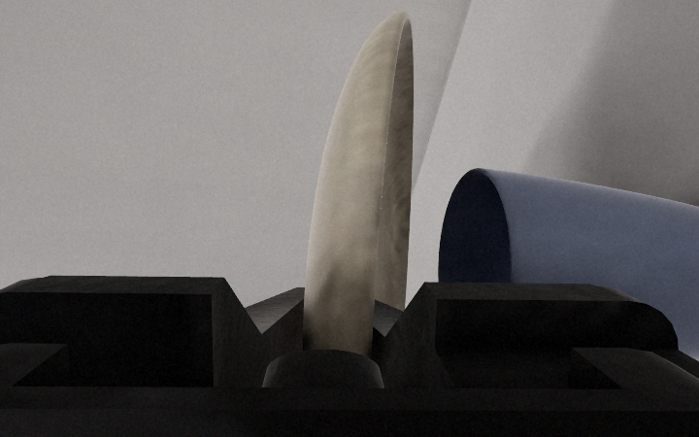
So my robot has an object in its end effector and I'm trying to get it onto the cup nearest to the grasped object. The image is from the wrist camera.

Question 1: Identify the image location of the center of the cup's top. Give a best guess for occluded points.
(466, 264)
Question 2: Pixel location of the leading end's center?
(400, 266)
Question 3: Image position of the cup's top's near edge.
(513, 266)
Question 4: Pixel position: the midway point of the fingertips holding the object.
(322, 305)
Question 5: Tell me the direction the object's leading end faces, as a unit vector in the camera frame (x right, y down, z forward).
[0.97, 0.05, -0.22]
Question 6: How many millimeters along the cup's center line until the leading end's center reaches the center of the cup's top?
25 mm
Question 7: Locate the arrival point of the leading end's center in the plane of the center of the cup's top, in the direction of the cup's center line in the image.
(458, 271)
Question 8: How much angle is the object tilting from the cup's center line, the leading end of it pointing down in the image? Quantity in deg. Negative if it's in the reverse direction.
1
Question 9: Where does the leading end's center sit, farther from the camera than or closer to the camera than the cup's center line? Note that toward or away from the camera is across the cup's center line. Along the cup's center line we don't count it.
Farther
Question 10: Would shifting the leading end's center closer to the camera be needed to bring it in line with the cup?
Yes
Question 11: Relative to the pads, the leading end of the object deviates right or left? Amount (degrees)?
76 deg right
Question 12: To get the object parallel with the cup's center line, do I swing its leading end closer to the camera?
No
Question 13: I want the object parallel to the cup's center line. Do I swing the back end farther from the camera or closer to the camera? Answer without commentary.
Closer
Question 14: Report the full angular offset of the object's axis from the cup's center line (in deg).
14
